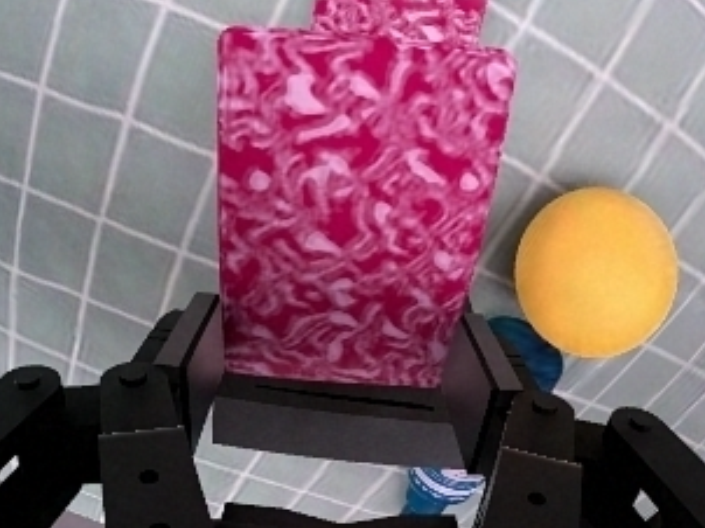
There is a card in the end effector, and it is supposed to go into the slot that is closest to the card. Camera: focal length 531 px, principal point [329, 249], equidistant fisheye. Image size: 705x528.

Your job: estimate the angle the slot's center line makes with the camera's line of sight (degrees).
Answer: 43°
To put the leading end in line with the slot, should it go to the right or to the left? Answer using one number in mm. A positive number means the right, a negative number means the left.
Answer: 4.7
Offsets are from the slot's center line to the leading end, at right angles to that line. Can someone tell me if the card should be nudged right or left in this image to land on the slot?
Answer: It should be nudged right.
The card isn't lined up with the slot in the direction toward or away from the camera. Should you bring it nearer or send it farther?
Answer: Farther
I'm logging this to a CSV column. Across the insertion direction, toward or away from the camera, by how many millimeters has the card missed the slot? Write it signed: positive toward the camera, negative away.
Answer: 19.3
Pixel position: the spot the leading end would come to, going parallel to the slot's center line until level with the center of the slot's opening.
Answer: [318, 439]
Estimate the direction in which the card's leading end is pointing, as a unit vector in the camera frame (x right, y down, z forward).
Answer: [-0.08, 0.85, 0.53]
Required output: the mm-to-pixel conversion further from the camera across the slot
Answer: 2.3
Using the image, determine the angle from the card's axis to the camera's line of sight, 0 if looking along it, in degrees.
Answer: 44°
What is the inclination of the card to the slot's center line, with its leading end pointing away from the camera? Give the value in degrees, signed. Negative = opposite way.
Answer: 0
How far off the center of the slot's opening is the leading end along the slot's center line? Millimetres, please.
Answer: 25.5 mm
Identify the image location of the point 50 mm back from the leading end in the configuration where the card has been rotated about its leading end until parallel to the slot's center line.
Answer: [372, 216]
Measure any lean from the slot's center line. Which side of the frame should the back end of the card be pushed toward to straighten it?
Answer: Right
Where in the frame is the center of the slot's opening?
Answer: [345, 397]
